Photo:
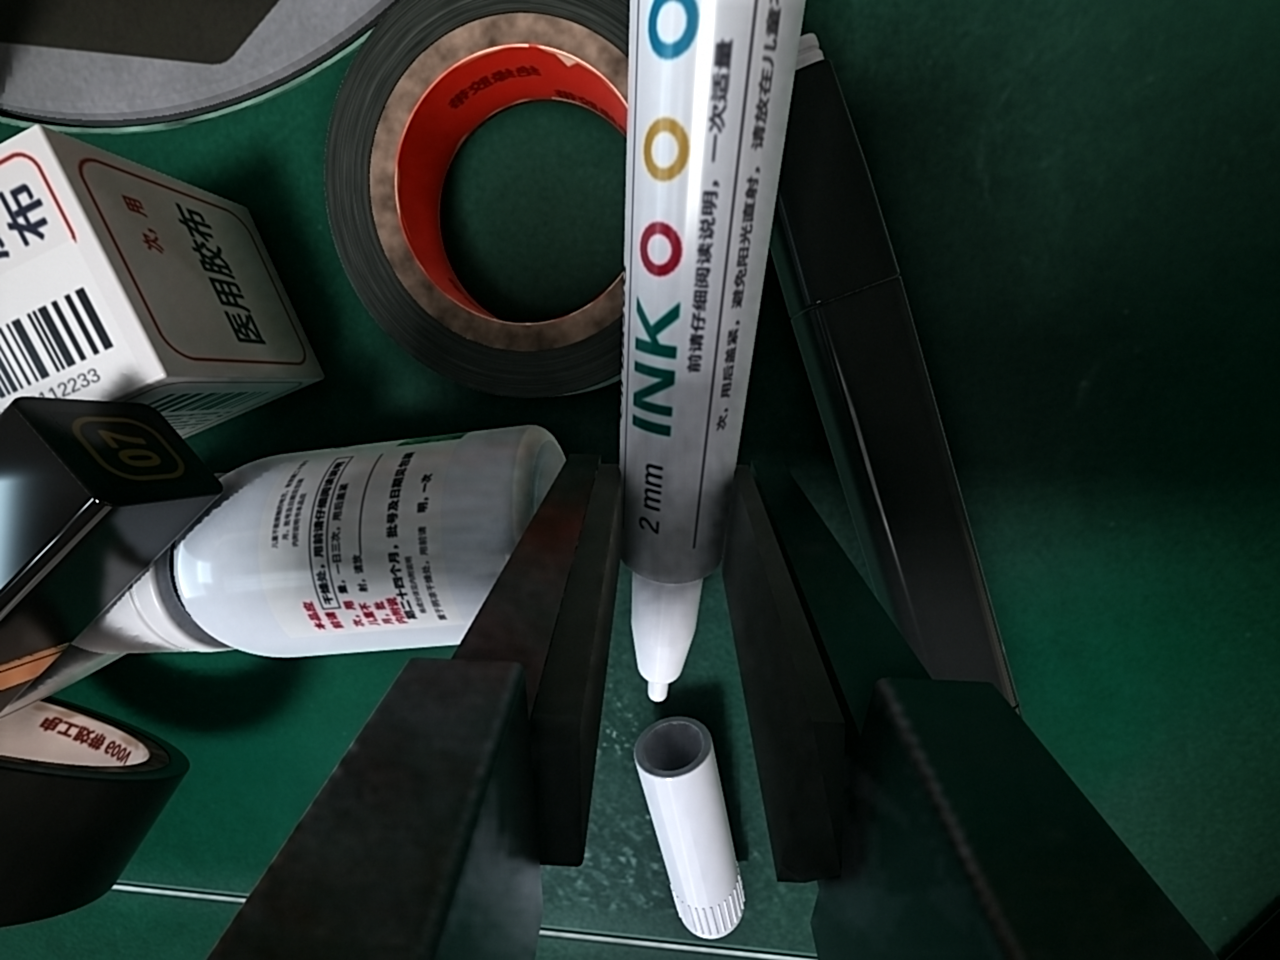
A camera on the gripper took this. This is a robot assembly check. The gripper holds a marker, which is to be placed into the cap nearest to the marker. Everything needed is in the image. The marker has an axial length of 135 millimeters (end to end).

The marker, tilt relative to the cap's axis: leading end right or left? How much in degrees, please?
12.2° left
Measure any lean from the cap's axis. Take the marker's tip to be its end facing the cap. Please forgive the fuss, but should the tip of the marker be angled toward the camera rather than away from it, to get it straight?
Yes
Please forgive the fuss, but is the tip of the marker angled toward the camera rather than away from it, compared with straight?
No
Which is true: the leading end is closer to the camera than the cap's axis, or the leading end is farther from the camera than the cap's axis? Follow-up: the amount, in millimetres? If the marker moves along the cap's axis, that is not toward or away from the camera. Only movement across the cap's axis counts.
3.1 mm closer
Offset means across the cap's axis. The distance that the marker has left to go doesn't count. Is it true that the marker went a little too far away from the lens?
No
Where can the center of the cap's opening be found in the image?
(672, 745)
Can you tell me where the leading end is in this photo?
(657, 697)
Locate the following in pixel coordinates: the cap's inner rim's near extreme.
(678, 768)
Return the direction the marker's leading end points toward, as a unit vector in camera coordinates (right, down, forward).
[-0.04, 0.85, 0.52]
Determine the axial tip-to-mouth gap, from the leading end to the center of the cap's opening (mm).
13.6
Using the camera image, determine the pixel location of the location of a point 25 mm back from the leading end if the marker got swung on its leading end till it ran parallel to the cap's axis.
(625, 570)
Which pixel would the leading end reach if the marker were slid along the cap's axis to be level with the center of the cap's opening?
(672, 758)
